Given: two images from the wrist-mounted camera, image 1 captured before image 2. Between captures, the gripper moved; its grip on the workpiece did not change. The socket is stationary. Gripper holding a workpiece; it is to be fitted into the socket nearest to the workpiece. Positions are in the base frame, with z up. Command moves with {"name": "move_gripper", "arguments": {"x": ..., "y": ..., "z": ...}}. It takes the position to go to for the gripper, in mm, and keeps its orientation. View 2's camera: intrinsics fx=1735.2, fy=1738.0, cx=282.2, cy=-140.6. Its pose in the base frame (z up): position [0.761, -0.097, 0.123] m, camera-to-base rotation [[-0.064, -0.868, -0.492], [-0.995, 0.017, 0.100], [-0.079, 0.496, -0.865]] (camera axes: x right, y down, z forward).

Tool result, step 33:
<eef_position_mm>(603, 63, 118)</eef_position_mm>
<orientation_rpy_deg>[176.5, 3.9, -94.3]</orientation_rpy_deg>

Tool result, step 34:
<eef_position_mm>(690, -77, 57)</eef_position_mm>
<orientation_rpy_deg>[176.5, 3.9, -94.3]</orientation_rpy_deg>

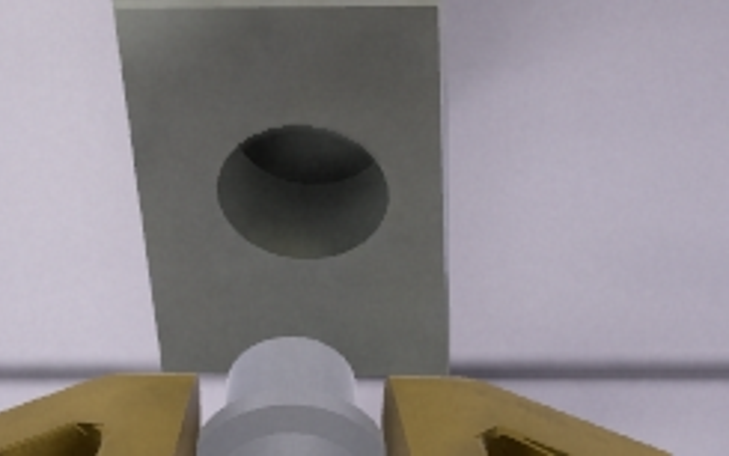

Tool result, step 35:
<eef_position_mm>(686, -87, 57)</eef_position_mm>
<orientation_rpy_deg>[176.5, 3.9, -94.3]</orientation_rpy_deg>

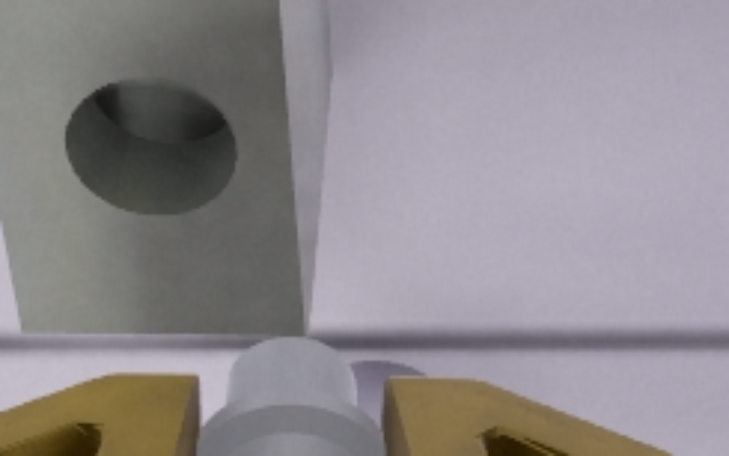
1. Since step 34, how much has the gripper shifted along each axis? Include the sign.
(-4, -10, 0)
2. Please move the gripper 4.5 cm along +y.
{"name": "move_gripper", "arguments": {"x": 686, "y": -42, "z": 57}}
